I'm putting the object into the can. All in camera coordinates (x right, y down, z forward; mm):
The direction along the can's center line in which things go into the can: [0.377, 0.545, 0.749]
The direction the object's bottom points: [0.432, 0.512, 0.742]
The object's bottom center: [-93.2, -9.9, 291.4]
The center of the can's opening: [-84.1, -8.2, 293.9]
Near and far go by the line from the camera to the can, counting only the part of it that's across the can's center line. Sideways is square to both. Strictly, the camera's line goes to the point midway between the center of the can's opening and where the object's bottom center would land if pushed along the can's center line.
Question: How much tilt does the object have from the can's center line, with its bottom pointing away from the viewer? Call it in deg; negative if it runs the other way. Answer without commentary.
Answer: -1
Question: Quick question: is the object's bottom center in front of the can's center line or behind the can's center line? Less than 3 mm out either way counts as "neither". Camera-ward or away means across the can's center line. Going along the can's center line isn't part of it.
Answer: behind
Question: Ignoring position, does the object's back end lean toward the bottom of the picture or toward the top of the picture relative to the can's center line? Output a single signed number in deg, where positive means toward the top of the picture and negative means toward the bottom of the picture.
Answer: -3
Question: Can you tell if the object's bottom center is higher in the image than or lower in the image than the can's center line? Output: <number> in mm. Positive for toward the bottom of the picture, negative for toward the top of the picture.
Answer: +5.4
